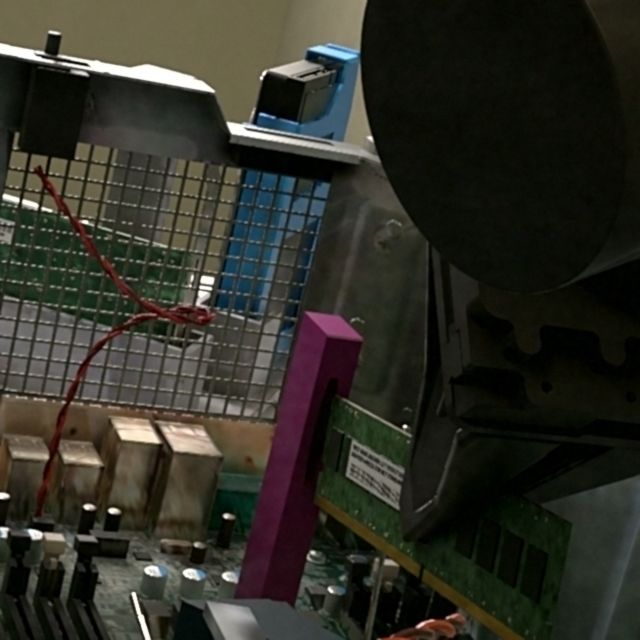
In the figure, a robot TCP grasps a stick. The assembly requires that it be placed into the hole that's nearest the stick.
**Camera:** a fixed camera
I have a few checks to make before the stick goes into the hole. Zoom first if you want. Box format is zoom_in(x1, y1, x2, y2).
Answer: zoom_in(230, 260, 610, 640)
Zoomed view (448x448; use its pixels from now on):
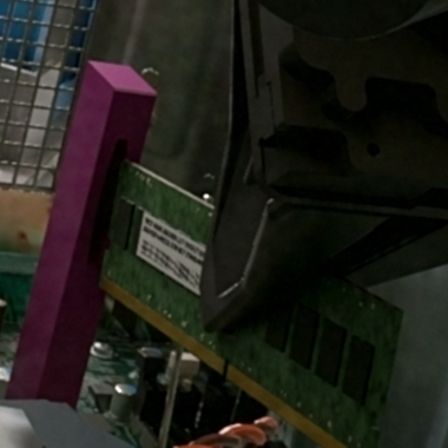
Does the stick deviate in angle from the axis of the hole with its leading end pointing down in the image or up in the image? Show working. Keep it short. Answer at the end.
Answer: Leading end at [112, 222]
50 mm back along its center line: [197, 276]
If it were straight, that would be at [187, 312]
The difference has a component of 33.0 px up in the image
At about 4.18 px/mm, that's 33.0 / 4.18 = 7.9 mm
Its rear end leans asin(7.9 / 50) = 9° that way, so its leading end points down in the image
Final answer: down
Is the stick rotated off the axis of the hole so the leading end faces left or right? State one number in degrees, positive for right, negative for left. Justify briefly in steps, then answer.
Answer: Leading end at [112, 222]
50 mm back along its center line: [197, 276]
If it were straight, that would be at [187, 312]
The difference has a component of 11.0 px right
At about 4.37 px/mm, that's 11.0 / 4.37 = 2.5 mm
Its rear end leans asin(2.5 / 50) = 3° that way, so its leading end points left
Final answer: -3
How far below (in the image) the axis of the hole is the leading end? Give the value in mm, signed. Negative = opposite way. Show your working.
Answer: Leading end at [112, 222], hole at [107, 202]
Gap along the axis ≈ 6.1 mm
Pushed straight in, it lands at [104, 213]
Its miss has a component of 10.0 px down in the image
Scale that way ≈ 3.82 px/mm
Offset = 10.0 / 3.82 = 2.6 mm
Final answer: 2.6
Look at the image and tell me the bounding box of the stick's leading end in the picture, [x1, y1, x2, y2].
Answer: [98, 158, 127, 286]
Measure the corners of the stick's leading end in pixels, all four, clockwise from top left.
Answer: [121, 158], [127, 159], [104, 286], [98, 286]
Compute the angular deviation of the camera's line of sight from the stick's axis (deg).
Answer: 26°
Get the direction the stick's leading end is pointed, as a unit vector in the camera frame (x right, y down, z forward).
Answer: [-0.36, -0.16, 0.92]
